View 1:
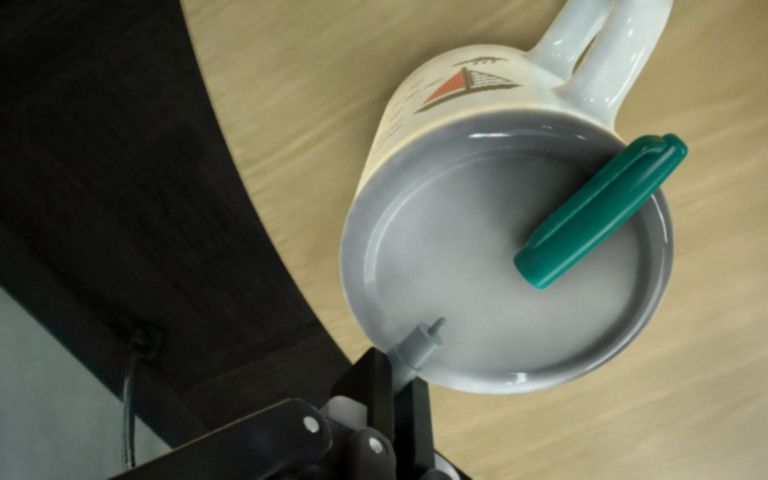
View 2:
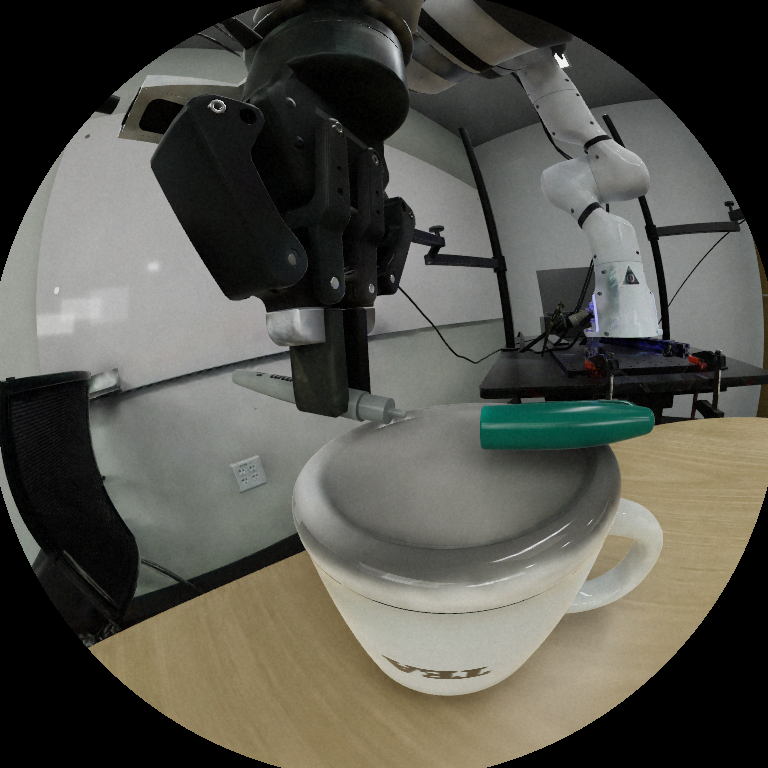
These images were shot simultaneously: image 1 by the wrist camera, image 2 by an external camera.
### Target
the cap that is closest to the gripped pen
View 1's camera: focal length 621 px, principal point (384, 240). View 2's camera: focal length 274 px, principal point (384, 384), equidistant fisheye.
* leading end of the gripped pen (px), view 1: (445, 318)
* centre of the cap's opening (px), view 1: (528, 272)
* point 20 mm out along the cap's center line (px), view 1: (479, 315)
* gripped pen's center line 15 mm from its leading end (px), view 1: (412, 353)
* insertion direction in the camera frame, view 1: [0.62, -0.65, -0.44]
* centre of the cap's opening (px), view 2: (483, 427)
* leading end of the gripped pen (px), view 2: (406, 415)
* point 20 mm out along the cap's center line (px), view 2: (417, 427)
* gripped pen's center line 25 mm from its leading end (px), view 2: (346, 402)
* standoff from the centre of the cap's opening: 26.6 mm
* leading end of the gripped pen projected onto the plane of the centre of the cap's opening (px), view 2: (485, 414)
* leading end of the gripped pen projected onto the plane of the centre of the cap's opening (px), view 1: (509, 260)

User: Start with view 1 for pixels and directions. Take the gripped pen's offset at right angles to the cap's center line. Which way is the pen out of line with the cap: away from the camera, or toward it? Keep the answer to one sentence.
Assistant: It is out of line toward the camera.

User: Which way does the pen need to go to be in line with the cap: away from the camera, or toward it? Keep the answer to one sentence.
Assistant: It needs to go away from the camera.

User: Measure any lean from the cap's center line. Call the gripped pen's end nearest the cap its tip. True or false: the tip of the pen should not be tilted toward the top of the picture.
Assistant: True

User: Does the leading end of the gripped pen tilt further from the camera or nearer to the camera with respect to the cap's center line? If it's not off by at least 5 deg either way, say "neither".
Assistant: further

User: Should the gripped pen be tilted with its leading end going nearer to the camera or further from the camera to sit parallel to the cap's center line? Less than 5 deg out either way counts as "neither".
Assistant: nearer
